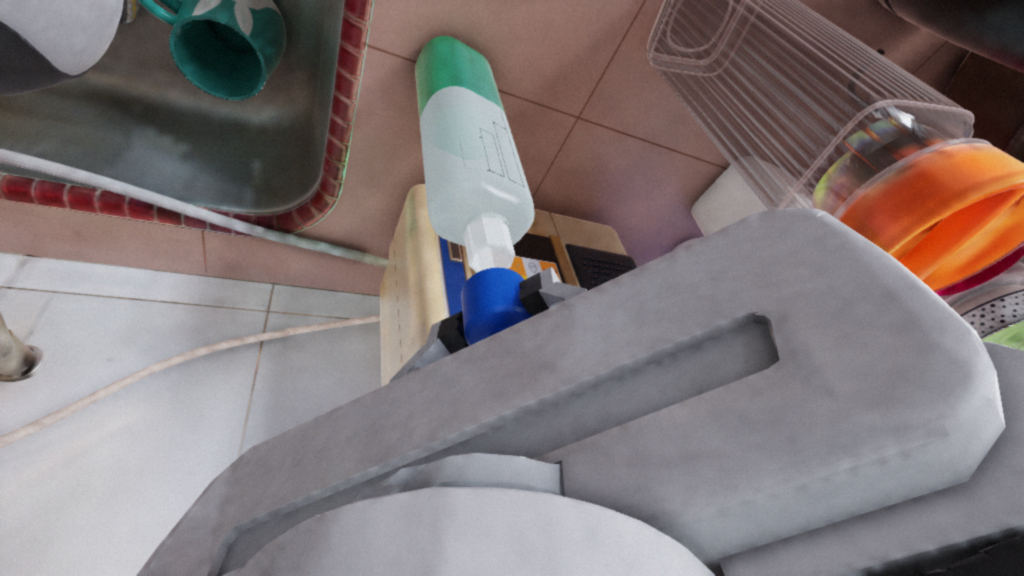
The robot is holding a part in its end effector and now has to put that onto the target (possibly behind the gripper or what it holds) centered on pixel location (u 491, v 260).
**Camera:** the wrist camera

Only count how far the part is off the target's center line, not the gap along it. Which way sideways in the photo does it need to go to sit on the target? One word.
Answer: right

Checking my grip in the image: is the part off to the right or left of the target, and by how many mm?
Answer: Left, 2 mm

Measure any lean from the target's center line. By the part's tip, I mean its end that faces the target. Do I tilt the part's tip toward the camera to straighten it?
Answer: Yes.

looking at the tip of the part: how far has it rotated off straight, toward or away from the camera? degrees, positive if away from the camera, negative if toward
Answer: +9.7°

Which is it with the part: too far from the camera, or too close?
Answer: Too close to the camera, 13 mm.

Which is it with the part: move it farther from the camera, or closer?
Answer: Move it farther from the camera, 13 mm.

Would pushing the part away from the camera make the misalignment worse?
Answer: No
